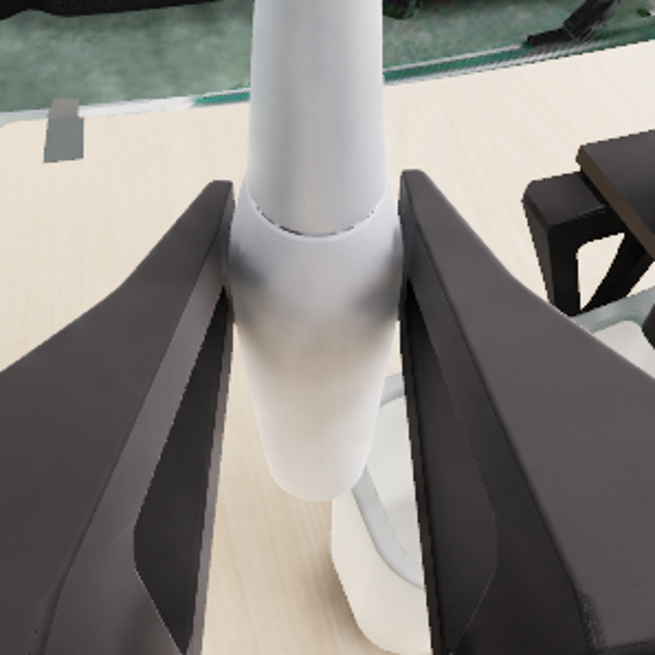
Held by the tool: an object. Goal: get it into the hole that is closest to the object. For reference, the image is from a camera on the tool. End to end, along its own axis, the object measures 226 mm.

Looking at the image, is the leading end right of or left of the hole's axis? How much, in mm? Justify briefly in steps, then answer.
Leading end at (316, 459), hole at (427, 481)
Gap along the axis ≈ 23.2 mm
Pushed straight in, it lands at (314, 491)
Its miss has a component of 109.3 px left
Scale that way ≈ 3.63 px/mm
Offset = 109.3 / 3.63 = 30.1 mm
=> left, 30.1 mm

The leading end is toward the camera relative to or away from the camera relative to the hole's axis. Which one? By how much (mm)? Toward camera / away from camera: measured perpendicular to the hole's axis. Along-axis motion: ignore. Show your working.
Leading end at (316, 459), hole at (427, 481)
Gap along the axis ≈ 23.2 mm
Pushed straight in, it lands at (314, 491)
Its miss has a component of 27.4 px toward the camera
Scale that way ≈ 3.04 px/mm
Offset = 27.4 / 3.04 = 9.0 mm
=> toward, 9.0 mm

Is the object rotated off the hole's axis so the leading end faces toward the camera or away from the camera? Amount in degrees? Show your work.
Leading end at (316, 459)
50 mm back along its center line: (316, 410)
If it were straight, that would be at (321, 366)
The difference has a component of 41.9 px toward the camera
At about 3.97 px/mm, that's 41.9 / 3.97 = 10.6 mm
Its back end leans asin(10.6 / 50) = 12° that way, so its leading end points away from the camera
=> away, 12°
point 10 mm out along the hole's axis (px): (432, 468)
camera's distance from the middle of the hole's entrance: 25.5 cm
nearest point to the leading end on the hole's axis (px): (438, 449)
